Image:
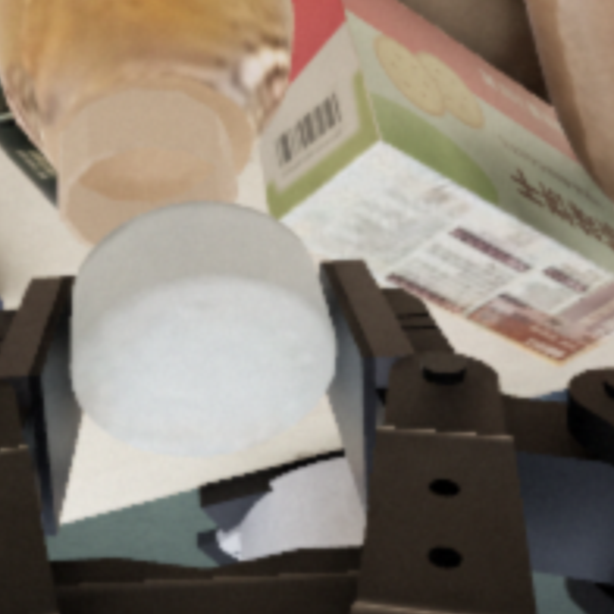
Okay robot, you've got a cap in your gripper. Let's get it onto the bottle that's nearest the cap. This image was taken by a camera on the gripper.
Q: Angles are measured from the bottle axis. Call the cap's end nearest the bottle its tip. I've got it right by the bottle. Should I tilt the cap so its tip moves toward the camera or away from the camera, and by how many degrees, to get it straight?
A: Tip toward the camera, 10°
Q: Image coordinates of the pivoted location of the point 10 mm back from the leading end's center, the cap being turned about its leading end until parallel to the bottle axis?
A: [200, 348]
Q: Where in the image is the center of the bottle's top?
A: [148, 205]
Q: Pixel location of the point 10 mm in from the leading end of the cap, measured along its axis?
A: [200, 341]
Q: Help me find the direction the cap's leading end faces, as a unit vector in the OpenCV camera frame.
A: [-0.07, -0.55, 0.83]
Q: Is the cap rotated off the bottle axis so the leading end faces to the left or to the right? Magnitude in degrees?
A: 1° left
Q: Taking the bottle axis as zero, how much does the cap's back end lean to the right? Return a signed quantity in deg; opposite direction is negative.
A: 1
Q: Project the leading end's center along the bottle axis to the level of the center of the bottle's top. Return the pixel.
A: [181, 173]
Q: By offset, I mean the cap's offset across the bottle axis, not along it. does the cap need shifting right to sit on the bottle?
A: no
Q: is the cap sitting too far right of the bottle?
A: yes
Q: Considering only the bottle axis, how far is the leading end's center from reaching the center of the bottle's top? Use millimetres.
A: 25.7 mm
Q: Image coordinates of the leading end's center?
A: [194, 293]
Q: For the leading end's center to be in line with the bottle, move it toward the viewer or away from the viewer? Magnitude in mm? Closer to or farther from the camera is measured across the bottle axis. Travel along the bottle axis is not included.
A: 7.7 mm away
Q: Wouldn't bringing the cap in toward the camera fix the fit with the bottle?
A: No
